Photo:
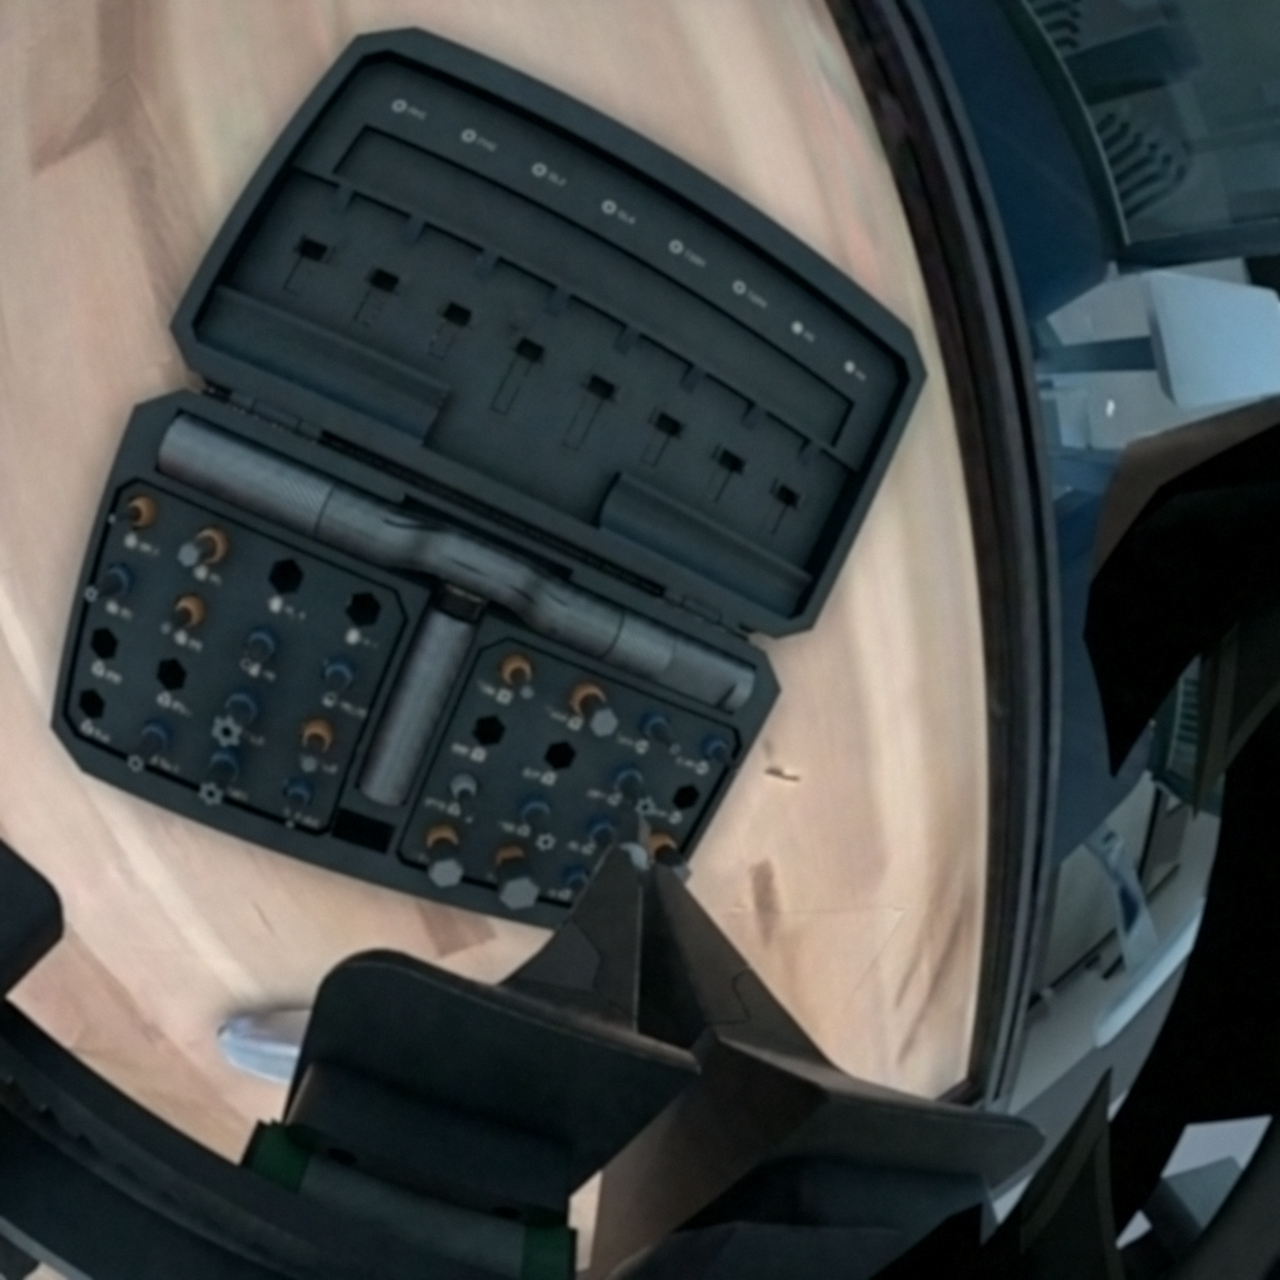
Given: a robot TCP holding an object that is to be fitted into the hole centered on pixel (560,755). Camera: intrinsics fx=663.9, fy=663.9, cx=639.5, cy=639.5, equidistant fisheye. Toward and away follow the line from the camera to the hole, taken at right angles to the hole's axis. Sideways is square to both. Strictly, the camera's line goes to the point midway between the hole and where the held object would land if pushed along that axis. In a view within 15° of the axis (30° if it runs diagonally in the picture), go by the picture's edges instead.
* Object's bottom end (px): (631, 825)
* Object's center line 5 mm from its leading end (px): (630, 840)
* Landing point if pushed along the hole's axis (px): (593, 763)

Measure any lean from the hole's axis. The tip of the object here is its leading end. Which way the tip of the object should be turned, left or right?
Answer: It should be turned to the left.

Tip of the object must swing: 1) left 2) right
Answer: 1

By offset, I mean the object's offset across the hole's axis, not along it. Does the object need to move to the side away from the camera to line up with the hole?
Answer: No

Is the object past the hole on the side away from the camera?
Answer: Yes
